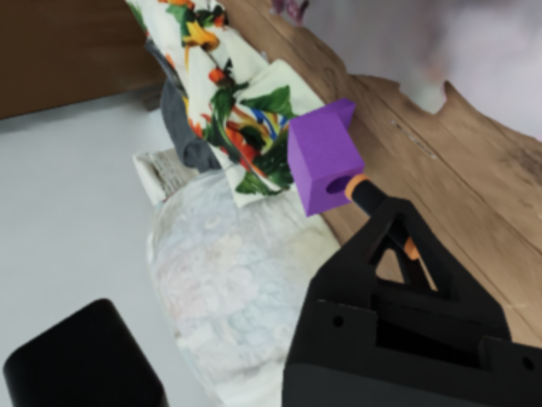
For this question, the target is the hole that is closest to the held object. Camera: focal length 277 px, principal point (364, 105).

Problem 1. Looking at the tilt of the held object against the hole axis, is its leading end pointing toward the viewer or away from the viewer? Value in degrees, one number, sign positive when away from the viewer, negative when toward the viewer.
+8
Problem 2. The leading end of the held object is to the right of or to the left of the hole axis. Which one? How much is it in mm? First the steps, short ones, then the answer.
Leading end at (355, 185), hole at (339, 184)
Gap along the axis ≈ 5.6 mm
Pushed straight in, it lands at (352, 178)
Its miss has a component of 13.9 px to the right
Scale that way ≈ 1.48 px/mm
Offset = 13.9 / 1.48 = 9.4 mm
Final answer: 9.4 mm right
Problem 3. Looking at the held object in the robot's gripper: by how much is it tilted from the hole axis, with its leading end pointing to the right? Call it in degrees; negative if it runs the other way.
-19
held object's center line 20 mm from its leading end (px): (376, 203)
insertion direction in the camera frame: [-0.43, -0.65, 0.63]
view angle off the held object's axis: 59°
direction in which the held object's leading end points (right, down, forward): [-0.67, -0.39, 0.63]
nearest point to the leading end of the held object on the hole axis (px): (342, 191)
